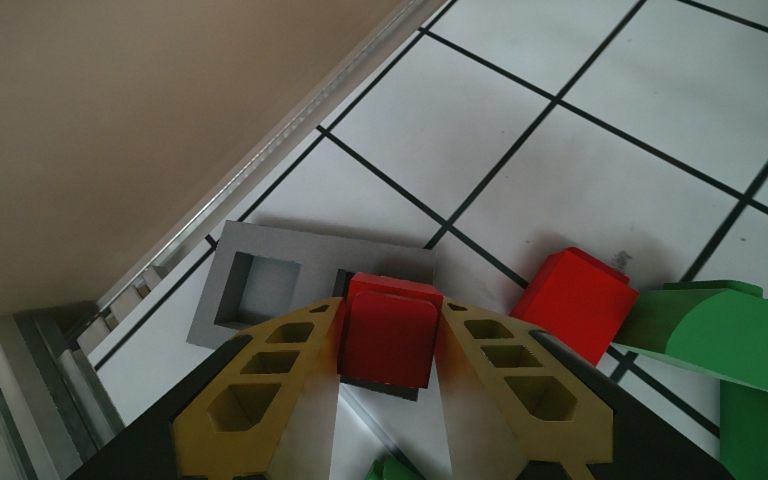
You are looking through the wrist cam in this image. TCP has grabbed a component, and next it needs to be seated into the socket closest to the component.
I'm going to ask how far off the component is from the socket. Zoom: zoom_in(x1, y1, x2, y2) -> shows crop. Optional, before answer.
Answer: zoom_in(280, 170, 540, 430)
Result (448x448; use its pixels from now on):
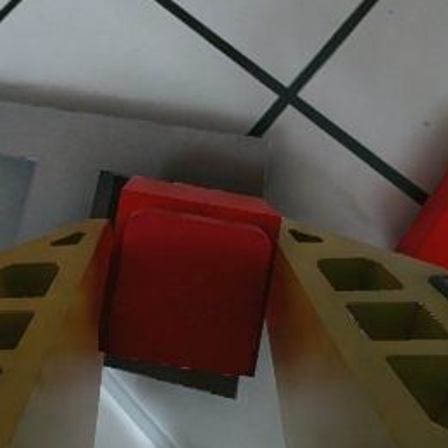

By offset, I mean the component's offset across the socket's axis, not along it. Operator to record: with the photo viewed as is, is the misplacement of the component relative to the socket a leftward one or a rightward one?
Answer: Rightward

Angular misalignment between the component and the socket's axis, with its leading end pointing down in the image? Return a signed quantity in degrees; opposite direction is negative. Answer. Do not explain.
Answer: -14

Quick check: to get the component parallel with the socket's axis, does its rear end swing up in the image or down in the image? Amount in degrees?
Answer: Up, 14°

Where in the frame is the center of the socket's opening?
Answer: [151, 250]

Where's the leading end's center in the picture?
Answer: [185, 252]

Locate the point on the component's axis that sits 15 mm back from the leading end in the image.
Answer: [187, 276]

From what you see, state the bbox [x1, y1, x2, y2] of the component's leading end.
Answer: [109, 175, 262, 328]

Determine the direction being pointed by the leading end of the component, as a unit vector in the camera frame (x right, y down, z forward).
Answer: [-0.01, 0.00, 1.00]

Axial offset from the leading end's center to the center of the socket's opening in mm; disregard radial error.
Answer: Hard to tell from nearly end-on: about 0 to 11 mm. A side view would settle it.

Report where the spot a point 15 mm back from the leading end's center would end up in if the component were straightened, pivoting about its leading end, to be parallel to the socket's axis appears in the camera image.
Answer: [176, 257]

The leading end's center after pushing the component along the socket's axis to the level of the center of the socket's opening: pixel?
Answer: [189, 250]
